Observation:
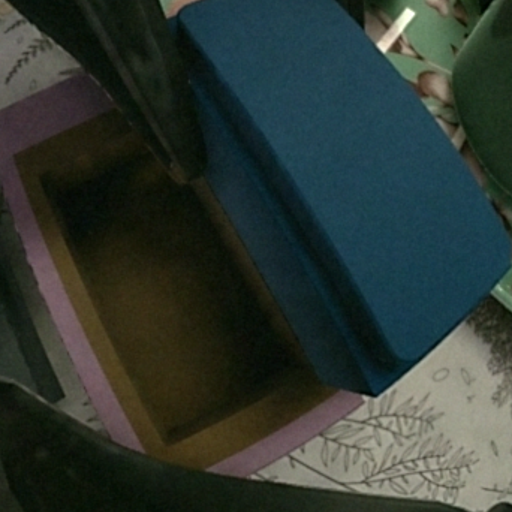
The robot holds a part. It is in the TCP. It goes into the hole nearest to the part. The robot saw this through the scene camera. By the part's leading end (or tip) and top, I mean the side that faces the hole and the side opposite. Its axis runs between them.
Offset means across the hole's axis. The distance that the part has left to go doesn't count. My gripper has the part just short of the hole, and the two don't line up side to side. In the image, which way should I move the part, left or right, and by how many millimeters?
Left, 25.9 mm
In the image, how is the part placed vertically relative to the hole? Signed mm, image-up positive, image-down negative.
+12.4 mm
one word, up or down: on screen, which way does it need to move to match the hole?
down
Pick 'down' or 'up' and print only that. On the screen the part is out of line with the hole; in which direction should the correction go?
down
